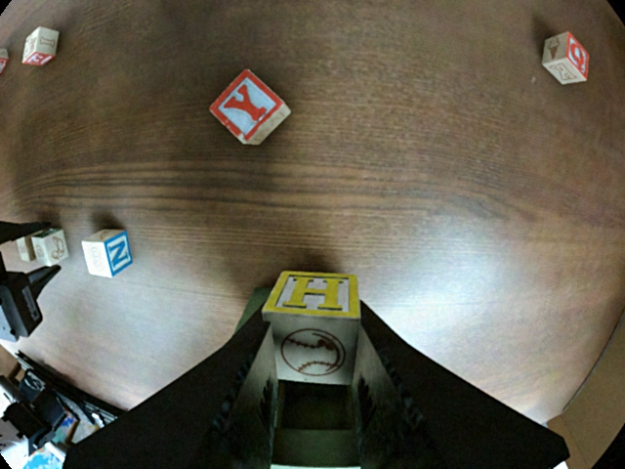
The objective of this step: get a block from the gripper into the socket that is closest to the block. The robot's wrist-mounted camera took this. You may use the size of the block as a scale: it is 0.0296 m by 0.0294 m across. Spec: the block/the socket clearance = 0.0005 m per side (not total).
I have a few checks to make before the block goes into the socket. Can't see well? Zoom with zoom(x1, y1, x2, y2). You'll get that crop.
zoom(200, 219, 450, 469)
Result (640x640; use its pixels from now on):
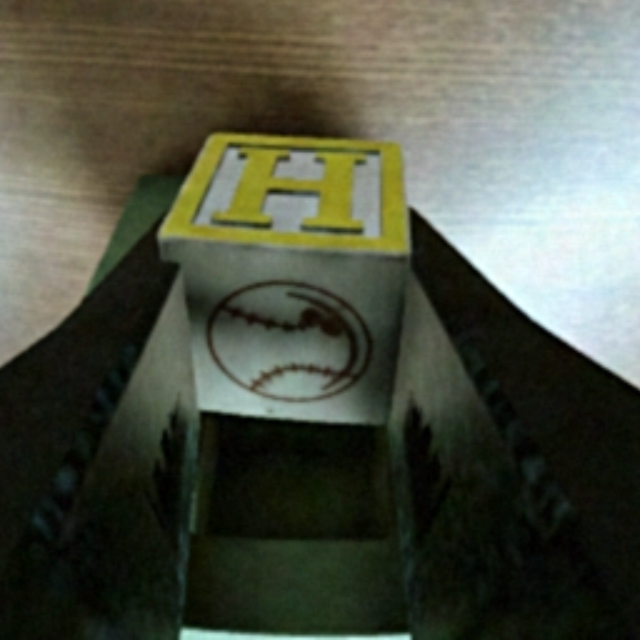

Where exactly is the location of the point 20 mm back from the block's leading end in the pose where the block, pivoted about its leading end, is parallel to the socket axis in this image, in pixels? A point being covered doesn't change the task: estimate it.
(295,248)

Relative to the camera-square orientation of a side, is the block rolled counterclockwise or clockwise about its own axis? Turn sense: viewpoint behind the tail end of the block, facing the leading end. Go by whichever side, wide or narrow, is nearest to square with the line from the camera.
Clockwise

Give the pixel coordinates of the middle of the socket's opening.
(292,464)

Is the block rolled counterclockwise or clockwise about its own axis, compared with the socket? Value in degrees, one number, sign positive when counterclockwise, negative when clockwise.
-5

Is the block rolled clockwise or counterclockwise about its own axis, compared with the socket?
Clockwise

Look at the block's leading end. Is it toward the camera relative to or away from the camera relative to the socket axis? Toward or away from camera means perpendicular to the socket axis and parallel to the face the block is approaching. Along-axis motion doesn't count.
Away

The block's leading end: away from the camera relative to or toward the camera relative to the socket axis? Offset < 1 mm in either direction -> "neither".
Away

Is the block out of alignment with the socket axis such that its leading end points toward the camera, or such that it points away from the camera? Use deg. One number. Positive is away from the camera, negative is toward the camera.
-1

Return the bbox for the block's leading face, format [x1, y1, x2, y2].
[177, 285, 390, 427]

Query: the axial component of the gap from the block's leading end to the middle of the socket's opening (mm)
20.0

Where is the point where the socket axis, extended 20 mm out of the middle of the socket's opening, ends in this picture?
(293,386)

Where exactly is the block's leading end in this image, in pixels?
(294,350)

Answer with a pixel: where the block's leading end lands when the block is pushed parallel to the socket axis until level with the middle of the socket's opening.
(293,429)

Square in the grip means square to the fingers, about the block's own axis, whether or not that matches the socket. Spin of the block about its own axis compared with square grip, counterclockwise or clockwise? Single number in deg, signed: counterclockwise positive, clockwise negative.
-8
